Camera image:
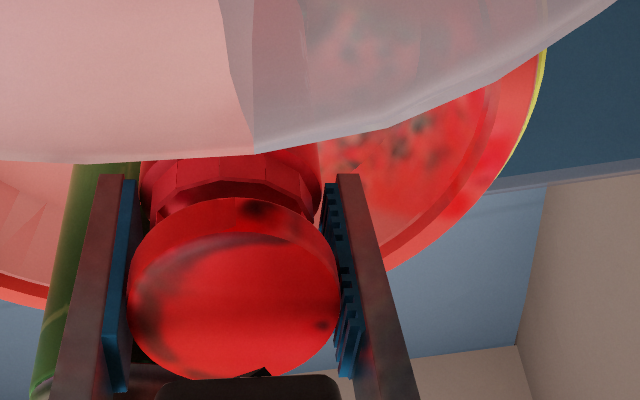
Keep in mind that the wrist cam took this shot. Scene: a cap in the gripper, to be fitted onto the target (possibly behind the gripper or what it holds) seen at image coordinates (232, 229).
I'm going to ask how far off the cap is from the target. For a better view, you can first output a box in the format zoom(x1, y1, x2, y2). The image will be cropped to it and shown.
zoom(70, 50, 390, 370)
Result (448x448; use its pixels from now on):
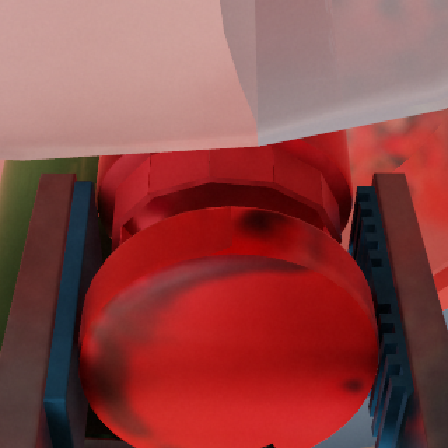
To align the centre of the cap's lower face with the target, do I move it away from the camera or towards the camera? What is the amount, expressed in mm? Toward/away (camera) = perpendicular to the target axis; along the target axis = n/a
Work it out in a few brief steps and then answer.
Leading end at [230, 320], target at [227, 251]
Gap along the axis ≈ 16.9 mm
Pushed straight on, it lands at [230, 239]
Its miss has a component of 12.2 px towards the camera
Scale that way ≈ 3.33 px/mm
Offset = 12.2 / 3.33 = 3.7 mm
So: away, 3.7 mm
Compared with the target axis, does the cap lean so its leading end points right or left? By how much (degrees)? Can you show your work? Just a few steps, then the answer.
Leading end at [230, 320]
10 mm back along its center line: [231, 363]
If it were straight, that would be at [231, 374]
The difference has a component of 0.7 px right
At about 6.37 px/mm, that's 0.7 / 6.37 = 0.1 mm
Its tail end leans asin(0.1 / 10) = 1° that way, so its leading end points left
So: left, 1°
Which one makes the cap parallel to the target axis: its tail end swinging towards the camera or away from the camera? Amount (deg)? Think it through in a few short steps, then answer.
If it were straight, the cap would be seen about 58° from end-on
It's seen about 42° from end-on
Its tail end leans 58 - 42 = 16° towards the camera, so its leading end points away from the camera
So: away, 16°
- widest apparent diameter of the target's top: 228 px
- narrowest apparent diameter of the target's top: 134 px
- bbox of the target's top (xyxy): [111, 177, 339, 312]
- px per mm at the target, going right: 5.6
